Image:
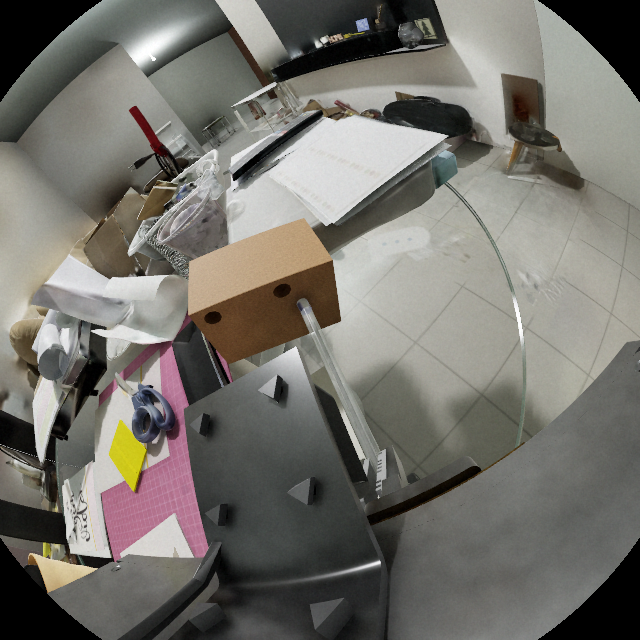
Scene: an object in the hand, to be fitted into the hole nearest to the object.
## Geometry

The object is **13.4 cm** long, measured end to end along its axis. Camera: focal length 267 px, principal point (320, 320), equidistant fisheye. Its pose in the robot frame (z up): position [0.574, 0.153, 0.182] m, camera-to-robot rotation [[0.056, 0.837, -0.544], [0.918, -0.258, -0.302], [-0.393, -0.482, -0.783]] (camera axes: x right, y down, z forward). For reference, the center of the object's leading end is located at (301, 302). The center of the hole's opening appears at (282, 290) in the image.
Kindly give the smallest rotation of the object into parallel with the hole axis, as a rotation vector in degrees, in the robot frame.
[0, 0, -1]
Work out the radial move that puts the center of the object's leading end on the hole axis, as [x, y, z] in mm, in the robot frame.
[1.8, -5.6, 15.5]
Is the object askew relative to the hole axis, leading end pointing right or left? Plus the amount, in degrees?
left, 1°
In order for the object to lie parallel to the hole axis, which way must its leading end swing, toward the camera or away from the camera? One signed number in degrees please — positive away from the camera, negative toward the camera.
0
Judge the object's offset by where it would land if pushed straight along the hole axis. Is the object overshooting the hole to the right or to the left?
right
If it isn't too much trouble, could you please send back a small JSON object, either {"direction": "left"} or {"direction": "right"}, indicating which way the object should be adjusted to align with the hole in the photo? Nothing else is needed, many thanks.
{"direction": "left"}
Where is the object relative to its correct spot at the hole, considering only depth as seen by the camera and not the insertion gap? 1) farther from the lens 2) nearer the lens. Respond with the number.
1
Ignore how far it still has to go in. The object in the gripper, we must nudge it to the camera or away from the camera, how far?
To the camera, 13.7 mm.
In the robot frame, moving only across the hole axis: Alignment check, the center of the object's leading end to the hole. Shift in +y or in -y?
-y
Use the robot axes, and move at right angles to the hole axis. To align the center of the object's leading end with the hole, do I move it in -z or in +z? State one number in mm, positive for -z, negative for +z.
-15.5
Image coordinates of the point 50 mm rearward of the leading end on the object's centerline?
(328, 360)
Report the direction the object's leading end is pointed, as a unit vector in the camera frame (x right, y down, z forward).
[-0.35, -0.71, 0.61]
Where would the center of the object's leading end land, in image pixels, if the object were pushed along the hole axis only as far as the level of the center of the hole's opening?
(300, 298)
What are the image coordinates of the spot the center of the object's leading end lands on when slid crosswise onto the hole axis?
(283, 294)
